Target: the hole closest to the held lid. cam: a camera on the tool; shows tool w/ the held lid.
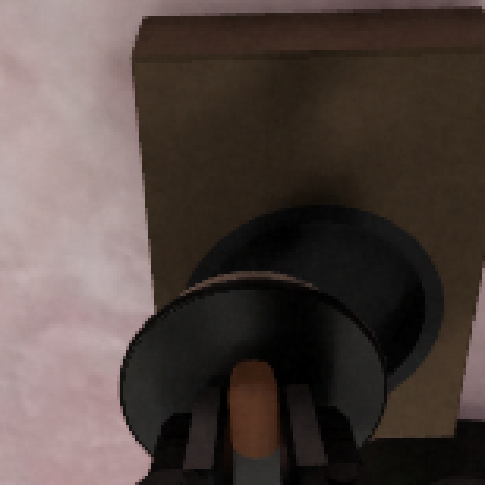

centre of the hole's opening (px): (312, 320)
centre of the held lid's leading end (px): (252, 359)
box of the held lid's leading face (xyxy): [147, 269, 357, 437]
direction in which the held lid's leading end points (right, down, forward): [-0.01, -0.50, 0.86]
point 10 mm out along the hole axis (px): (316, 343)
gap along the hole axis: 24.3 mm
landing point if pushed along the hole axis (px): (248, 298)

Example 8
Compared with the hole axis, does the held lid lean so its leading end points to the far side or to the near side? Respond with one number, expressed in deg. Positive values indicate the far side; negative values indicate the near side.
1.8

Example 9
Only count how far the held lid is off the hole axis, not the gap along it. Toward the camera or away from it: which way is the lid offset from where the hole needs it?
Toward

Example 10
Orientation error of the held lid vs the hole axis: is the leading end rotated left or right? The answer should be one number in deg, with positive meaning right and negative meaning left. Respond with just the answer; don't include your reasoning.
0.5
